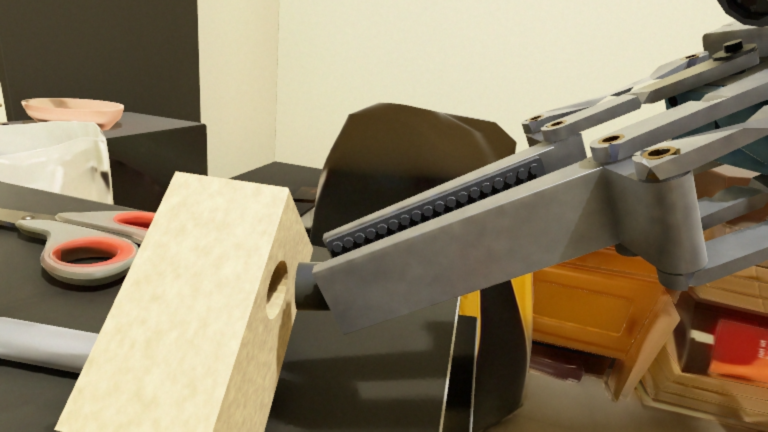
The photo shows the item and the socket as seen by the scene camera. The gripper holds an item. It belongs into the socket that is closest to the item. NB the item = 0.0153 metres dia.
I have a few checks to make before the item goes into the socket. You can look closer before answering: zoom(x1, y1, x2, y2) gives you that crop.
zoom(220, 210, 340, 330)
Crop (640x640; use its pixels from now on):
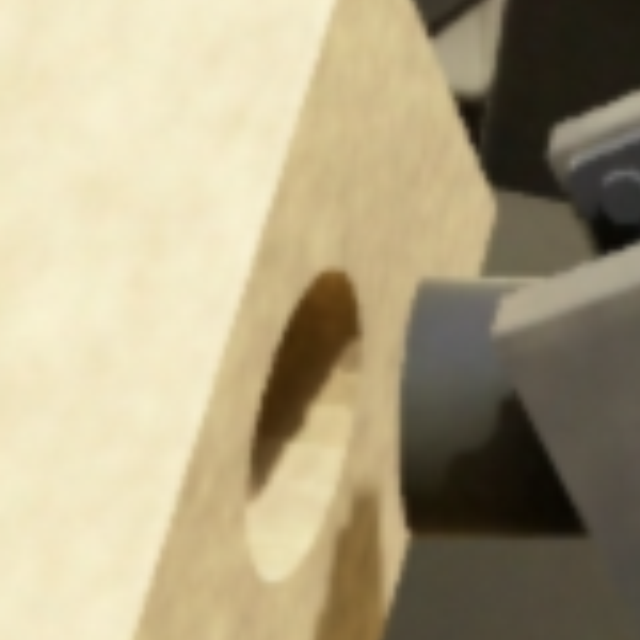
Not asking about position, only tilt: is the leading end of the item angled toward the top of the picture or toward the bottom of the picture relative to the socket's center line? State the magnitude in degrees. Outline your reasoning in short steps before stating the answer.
Leading end at (421, 406)
10 mm back along its center line: (591, 408)
If it were straight, that would be at (587, 433)
The difference has a component of 26.1 px toward the top of the picture
At about 17.32 px/mm, that's 26.1 / 17.32 = 1.5 mm
Its rear end leans asin(1.5 / 10) = 9° that way, so its leading end points toward the bottom of the picture
=> Down, 9°
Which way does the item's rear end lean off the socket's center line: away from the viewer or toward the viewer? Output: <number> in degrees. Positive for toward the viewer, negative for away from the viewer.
-5
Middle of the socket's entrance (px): (307, 423)
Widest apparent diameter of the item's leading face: 265 px
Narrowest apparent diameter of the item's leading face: 43 px
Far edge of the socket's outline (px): (351, 429)
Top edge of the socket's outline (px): (339, 268)
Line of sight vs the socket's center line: 73°
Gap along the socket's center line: 5.8 mm
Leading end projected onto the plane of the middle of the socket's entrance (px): (326, 390)
